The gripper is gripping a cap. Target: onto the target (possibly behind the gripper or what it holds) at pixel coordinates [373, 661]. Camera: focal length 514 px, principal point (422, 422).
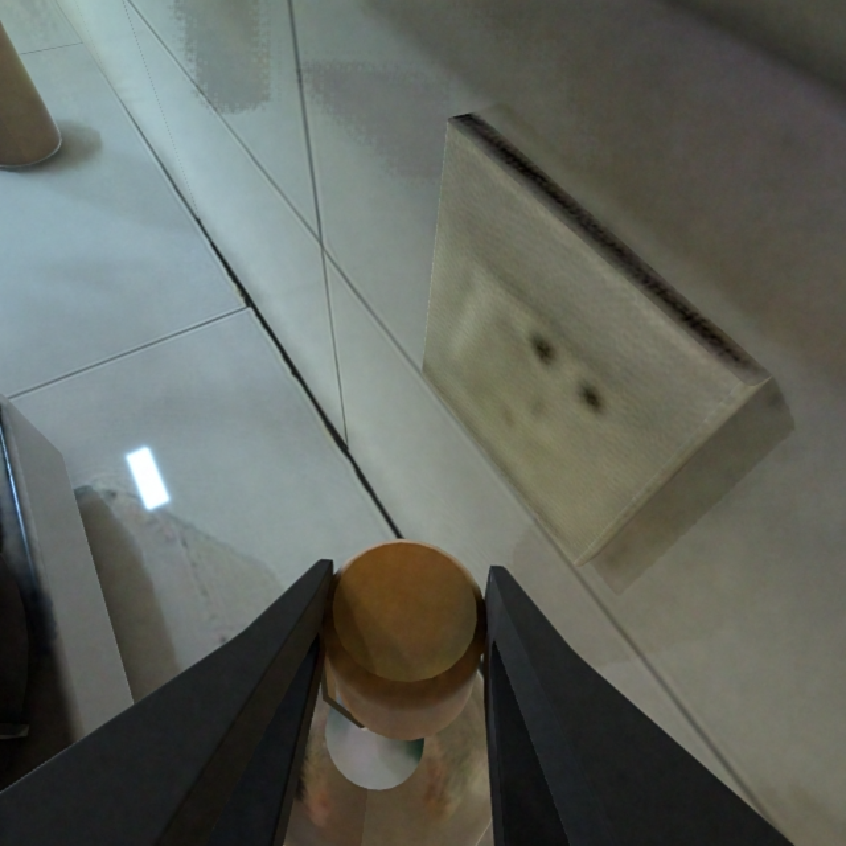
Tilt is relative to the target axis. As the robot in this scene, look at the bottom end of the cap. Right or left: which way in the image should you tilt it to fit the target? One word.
right
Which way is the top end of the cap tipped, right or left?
It's tipped right.
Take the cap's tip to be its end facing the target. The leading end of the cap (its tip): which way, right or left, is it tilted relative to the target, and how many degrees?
Left, 2°
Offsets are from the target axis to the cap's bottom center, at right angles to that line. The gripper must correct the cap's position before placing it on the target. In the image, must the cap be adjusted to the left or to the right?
To the left
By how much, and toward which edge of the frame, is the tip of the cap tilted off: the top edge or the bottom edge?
13° toward the bottom edge
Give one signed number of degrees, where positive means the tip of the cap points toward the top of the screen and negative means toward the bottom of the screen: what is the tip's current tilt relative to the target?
-13
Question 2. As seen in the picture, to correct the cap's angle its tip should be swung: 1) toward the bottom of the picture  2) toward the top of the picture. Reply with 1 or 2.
2
